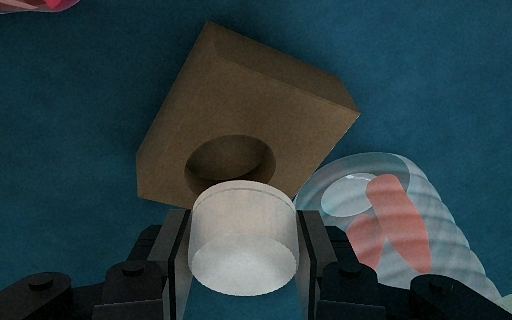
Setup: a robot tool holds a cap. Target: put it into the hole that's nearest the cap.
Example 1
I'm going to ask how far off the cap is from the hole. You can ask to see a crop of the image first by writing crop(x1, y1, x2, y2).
crop(90, 20, 380, 310)
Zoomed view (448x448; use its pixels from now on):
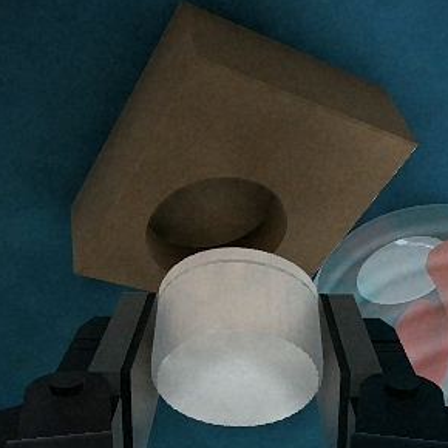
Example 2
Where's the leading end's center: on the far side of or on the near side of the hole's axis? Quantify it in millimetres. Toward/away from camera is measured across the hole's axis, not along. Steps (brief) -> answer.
Leading end at [238, 299], hole at [217, 231]
Gap along the axis ≈ 26.6 mm
Pushed straight in, it lands at [216, 214]
Its miss has a component of 17.6 px to the near side
Scale that way ≈ 3.13 px/mm
Offset = 17.6 / 3.13 = 5.6 mm
Answer: near side, 5.6 mm
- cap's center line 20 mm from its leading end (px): [237, 380]
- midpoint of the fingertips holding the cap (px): [237, 351]
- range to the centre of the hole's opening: 18.3 cm
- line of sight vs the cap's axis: 48 degrees
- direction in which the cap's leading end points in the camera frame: [-0.01, -0.67, 0.74]
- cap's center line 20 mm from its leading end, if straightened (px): [258, 379]
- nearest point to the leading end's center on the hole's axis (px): [239, 317]
